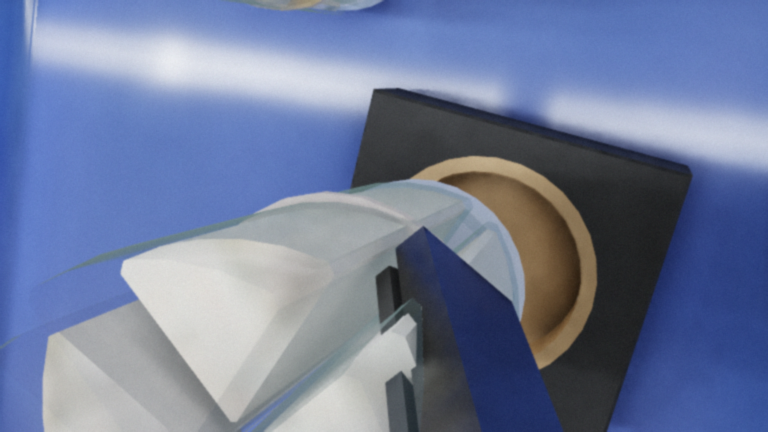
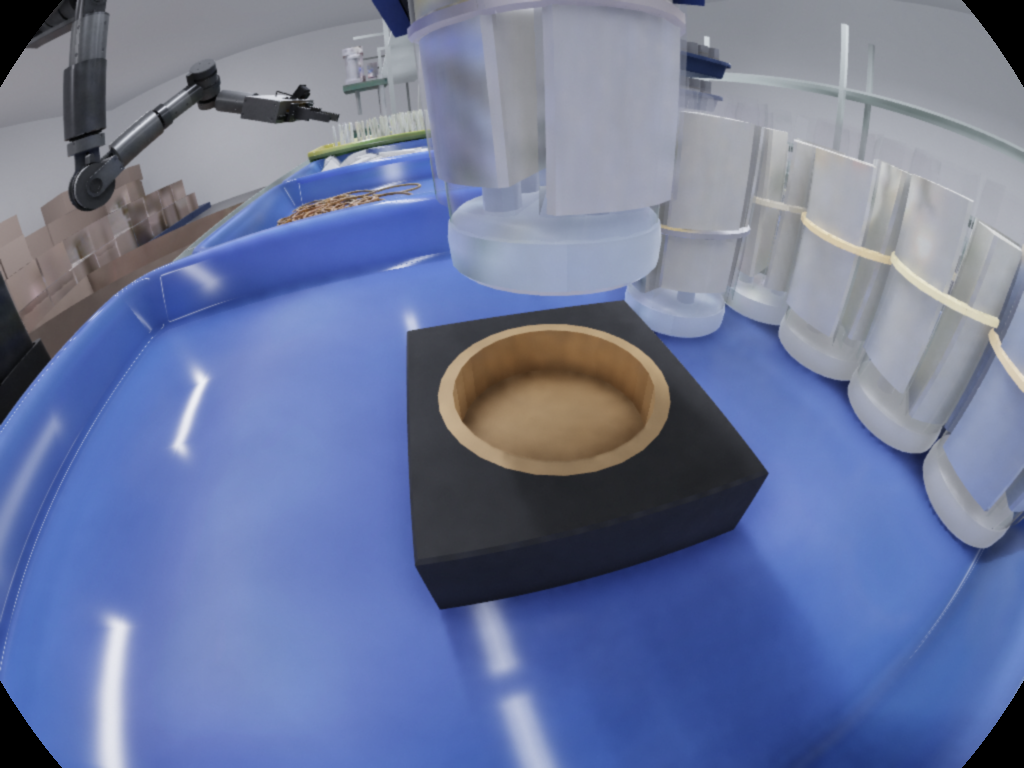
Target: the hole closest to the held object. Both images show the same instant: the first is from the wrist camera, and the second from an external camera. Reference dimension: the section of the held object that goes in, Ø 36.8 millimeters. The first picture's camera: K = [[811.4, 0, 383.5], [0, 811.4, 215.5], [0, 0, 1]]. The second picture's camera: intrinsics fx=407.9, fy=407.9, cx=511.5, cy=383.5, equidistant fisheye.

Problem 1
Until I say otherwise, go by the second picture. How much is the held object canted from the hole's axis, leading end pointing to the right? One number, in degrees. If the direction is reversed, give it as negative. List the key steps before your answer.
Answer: Leading end at (554, 254)
30 mm back along its center line: (550, 84)
If it were straight, that would be at (552, 84)
The difference has a component of 2.2 px to the left
At about 6.45 px/mm, that's 2.2 / 6.45 = 0.3 mm
Its back end leans asin(0.3 / 30) = 1° that way, so its leading end points to the right
=> 1

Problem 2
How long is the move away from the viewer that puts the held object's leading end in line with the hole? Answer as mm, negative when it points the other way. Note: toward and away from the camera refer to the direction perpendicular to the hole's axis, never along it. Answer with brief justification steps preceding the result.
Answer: The second picture: leading end at (554, 254), hole at (554, 383)
The first picture: leading end at (420, 282), hole at (478, 271)
Let g be the gap along the axis, d the offset away from the second picture's camera, and s the offset to the right in the second picture
s ≈ -0.2 mm
In the second picture it looks 22.8 mm out along the axis: 0.78 g + 0.63 d = 22.8
In the first picture it looks -6.1 mm across the axis (right is positive): -0.99 d - 0.12 s = -6.1
Solving: g = 24.2 mm, d = 6.2 mm
=> -6.2

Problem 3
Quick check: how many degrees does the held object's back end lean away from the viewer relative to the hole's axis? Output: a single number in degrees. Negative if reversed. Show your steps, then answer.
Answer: If it were straight, the held object would be seen about 69° from end-on
It's seen about 70° from end-on
Its back end leans 70 - 69 = 1° away from the viewer, so its leading end points toward the viewer
=> 1
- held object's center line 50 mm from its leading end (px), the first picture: (302, 384)
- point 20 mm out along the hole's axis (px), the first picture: (456, 296)
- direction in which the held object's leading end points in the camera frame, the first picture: [0.32, -0.16, 0.94]
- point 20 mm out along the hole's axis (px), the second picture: (555, 291)
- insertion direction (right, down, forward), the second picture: [0.05, 0.78, 0.63]
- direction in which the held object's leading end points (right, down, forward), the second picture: [0.06, 0.79, 0.62]
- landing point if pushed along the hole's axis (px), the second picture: (553, 364)
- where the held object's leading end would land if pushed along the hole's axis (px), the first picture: (451, 254)

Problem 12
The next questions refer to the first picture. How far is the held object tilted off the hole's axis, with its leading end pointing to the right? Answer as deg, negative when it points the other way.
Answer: 1
